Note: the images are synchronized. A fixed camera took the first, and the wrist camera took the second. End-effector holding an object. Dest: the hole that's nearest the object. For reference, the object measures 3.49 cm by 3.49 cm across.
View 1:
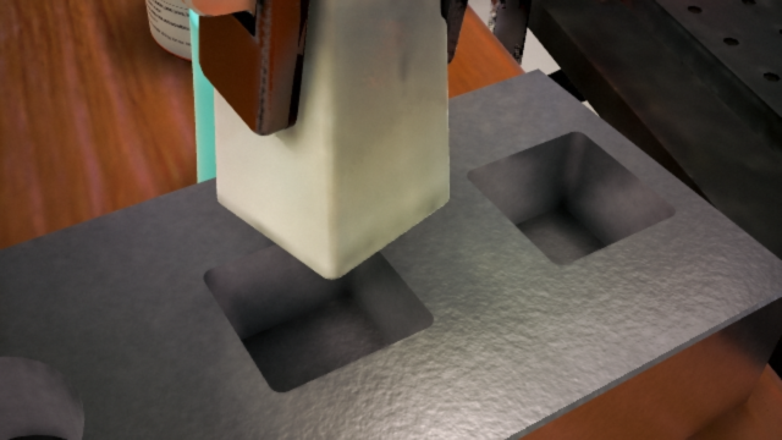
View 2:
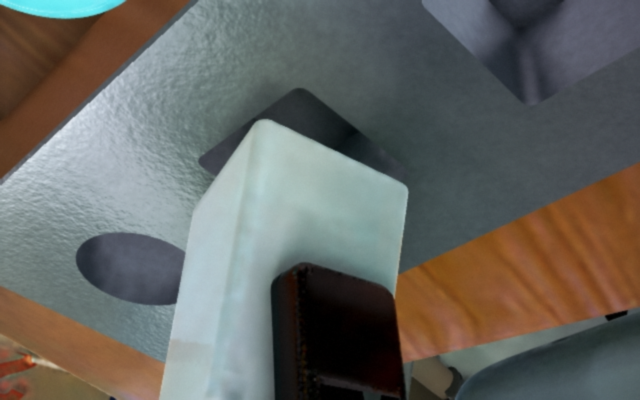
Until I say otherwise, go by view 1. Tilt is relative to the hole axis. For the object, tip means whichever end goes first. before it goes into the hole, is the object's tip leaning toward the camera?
yes
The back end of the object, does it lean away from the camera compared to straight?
Yes
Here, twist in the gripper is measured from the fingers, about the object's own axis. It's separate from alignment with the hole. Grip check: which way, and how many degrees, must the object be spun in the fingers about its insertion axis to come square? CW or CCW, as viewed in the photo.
CW 8°
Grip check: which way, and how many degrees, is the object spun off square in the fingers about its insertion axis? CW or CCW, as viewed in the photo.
CCW 8°
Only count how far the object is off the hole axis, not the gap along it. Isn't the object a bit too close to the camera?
No
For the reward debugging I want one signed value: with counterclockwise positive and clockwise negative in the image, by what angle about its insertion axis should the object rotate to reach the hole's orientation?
-15°
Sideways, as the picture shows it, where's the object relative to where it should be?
Too far right
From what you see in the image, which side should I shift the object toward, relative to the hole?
The left
